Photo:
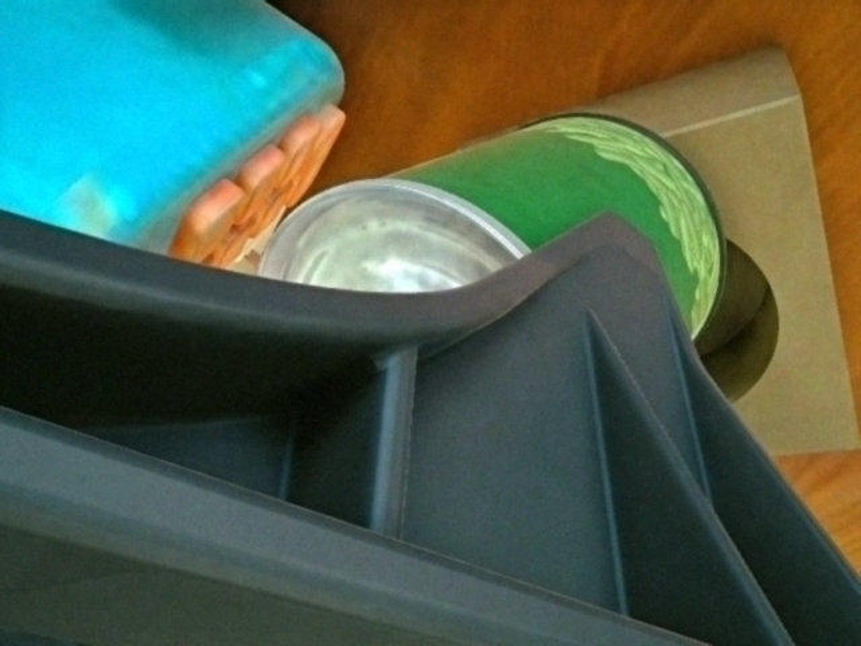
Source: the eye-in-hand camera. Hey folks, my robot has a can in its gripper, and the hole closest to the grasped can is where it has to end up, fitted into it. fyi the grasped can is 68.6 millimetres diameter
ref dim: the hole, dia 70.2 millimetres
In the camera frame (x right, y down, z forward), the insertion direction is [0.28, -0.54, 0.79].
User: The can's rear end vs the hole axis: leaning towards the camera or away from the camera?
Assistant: Towards
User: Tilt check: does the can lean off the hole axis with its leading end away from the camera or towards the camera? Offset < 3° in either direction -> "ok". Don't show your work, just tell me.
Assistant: Away
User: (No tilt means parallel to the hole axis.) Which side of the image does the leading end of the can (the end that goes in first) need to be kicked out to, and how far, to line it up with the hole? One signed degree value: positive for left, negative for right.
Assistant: 16°
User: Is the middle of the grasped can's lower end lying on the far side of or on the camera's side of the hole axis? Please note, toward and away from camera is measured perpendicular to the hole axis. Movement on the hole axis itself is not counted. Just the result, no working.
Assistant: Camera's side
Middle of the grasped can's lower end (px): (582, 254)
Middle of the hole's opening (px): (640, 329)
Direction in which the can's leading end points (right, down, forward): [0.54, -0.35, 0.77]
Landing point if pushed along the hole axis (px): (588, 229)
